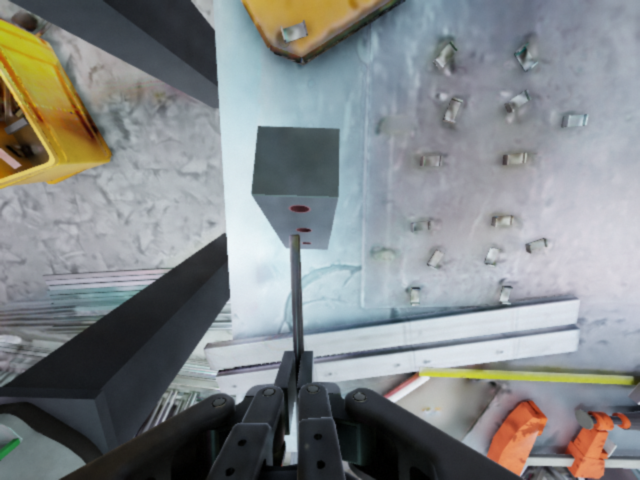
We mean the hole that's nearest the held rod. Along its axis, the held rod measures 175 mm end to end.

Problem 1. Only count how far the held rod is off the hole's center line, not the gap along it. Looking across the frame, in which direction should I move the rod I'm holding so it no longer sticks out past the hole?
To the right.
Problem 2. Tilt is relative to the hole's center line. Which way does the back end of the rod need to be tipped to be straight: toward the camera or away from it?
The back end needs to be tipped toward the camera.
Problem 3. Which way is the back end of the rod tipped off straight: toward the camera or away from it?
The back end is tipped away from the camera.
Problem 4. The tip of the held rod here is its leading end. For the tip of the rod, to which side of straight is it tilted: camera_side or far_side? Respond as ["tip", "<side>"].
["tip", "camera_side"]
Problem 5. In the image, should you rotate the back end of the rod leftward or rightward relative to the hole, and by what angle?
Leftward, 4.9°
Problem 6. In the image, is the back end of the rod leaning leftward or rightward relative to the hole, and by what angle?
Rightward, 4.9°
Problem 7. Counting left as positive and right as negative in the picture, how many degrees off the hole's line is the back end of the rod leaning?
-4.9°
